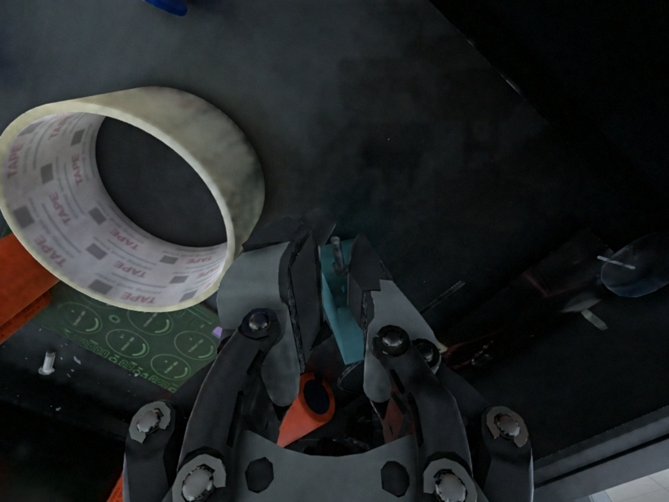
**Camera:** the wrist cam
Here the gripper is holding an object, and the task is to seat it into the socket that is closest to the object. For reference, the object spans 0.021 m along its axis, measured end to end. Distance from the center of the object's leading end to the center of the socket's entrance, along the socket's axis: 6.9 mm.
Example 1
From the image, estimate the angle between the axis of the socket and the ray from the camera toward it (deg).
51

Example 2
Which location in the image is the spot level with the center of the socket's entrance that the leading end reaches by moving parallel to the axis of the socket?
(342, 283)

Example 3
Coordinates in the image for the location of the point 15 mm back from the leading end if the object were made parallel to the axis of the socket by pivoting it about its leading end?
(337, 240)

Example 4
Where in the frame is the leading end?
(341, 270)

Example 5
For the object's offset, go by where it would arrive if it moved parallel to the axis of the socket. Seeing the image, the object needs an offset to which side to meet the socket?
The right

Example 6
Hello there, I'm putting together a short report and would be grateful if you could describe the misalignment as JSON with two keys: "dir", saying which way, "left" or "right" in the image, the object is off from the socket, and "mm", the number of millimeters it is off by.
{"dir": "left", "mm": 3.6}

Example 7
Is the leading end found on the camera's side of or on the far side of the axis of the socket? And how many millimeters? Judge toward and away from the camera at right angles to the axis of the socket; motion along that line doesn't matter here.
4.7 mm to the far side

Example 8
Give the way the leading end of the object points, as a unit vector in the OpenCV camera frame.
[0.13, 0.61, 0.78]

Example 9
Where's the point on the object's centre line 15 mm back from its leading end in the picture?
(337, 249)

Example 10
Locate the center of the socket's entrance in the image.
(351, 288)

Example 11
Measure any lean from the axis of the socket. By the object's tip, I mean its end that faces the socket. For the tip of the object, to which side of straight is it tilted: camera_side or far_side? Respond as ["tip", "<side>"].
["tip", "far_side"]

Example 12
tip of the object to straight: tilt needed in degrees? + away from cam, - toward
-20°
